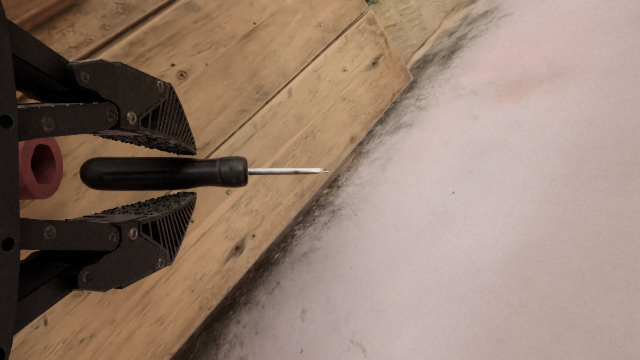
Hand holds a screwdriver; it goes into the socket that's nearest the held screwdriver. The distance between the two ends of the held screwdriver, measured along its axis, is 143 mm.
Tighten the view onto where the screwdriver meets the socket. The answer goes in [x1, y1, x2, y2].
[0, 20, 250, 270]
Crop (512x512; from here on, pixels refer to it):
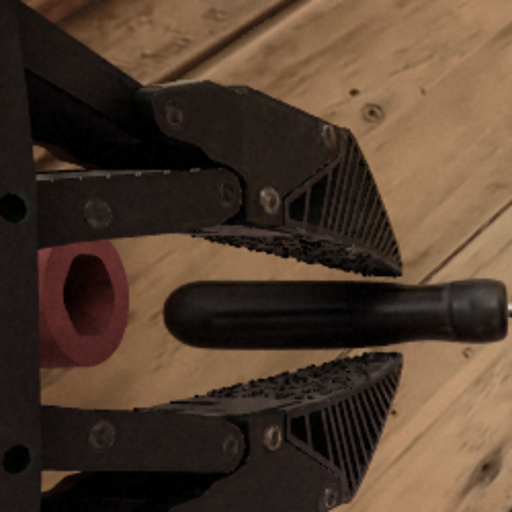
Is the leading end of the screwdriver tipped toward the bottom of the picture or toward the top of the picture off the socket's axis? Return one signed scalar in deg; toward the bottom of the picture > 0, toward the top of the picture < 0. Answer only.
-0.6
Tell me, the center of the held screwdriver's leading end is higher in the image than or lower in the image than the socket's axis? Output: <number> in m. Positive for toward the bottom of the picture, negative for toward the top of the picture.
0.005
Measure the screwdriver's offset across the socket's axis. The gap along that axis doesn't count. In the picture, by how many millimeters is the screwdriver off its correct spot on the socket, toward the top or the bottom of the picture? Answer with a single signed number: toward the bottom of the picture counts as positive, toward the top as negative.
+5 mm
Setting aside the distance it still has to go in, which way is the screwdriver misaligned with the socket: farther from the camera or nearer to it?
Farther
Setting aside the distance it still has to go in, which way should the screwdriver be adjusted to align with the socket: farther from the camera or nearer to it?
Nearer
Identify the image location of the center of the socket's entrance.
(90, 296)
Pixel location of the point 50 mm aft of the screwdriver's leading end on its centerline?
(363, 313)
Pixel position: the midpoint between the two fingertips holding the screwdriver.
(381, 314)
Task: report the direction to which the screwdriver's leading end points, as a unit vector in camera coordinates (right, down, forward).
[-0.98, 0.01, -0.20]
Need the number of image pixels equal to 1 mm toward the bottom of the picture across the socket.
3.9
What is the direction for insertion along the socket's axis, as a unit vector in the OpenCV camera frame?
[-0.98, 0.02, -0.19]
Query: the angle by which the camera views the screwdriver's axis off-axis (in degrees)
66.6°
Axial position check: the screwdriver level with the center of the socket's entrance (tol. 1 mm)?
No
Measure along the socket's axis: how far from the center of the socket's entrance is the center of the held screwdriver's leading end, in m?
0.014 m
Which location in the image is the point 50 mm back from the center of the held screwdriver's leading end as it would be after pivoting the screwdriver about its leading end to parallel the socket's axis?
(363, 311)
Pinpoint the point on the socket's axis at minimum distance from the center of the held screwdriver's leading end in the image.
(149, 295)
